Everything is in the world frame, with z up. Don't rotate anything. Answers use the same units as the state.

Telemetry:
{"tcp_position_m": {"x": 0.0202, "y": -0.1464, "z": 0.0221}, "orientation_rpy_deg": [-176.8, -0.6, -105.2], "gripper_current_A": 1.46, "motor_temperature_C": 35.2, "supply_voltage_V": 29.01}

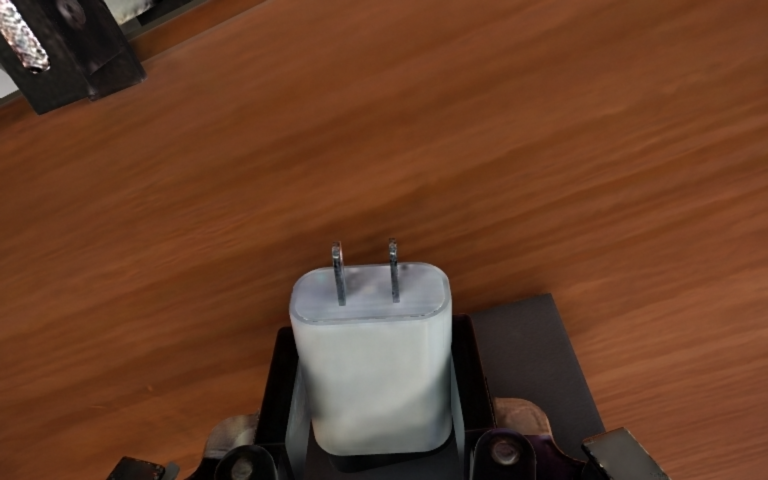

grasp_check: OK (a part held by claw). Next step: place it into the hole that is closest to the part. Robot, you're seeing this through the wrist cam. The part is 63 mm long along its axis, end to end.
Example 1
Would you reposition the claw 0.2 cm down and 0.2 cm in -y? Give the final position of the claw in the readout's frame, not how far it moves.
{"x": 0.0202, "y": -0.1484, "z": 0.0201}
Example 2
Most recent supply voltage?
29.01 V
